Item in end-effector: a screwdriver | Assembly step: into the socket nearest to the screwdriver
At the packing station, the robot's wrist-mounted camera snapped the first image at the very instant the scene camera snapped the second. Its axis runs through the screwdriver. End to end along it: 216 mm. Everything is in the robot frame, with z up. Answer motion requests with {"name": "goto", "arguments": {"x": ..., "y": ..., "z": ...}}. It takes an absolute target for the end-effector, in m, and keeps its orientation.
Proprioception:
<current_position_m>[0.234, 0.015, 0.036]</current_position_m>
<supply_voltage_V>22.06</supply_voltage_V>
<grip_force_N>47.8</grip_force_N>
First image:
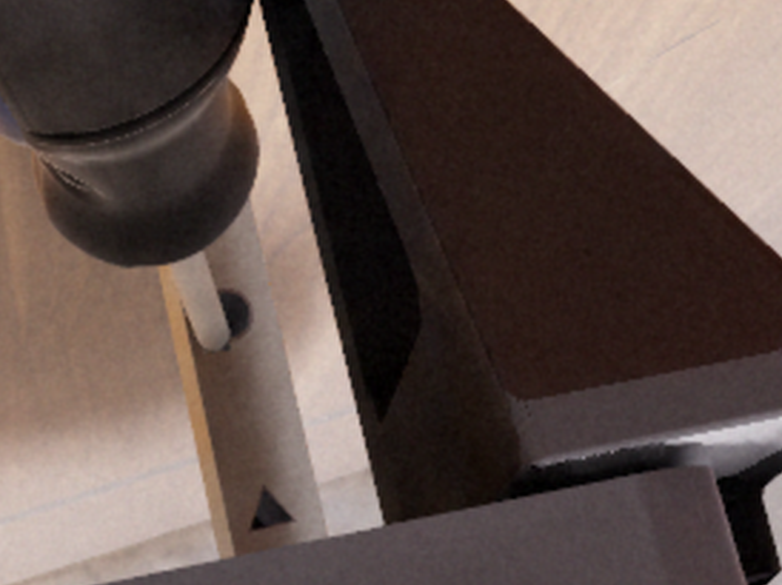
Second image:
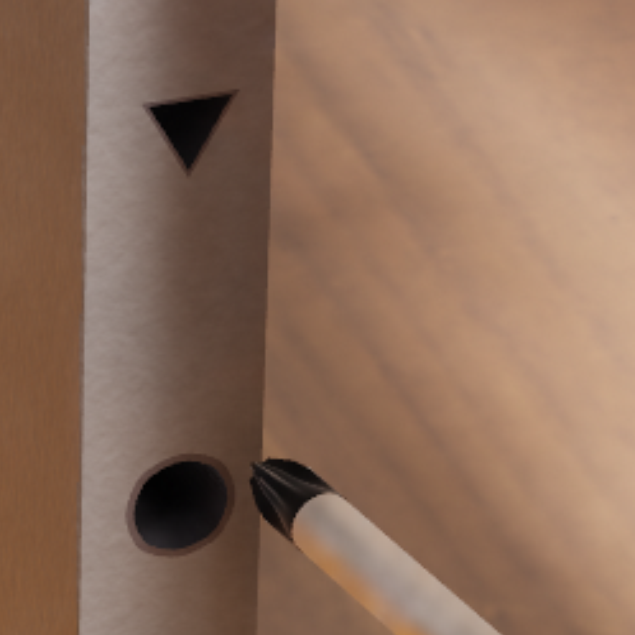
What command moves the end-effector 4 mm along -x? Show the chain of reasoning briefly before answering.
Now at [0.234, 0.015, 0.036]
Move by [-0.004, 0.000, 0.000]
x: 0.234 - 0.004 = 0.230
y: 0.015 + 0.000 = 0.015
z: 0.036 + 0.000 = 0.036
Final answer: {"name": "goto", "arguments": {"x": 0.230, "y": 0.015, "z": 0.036}}
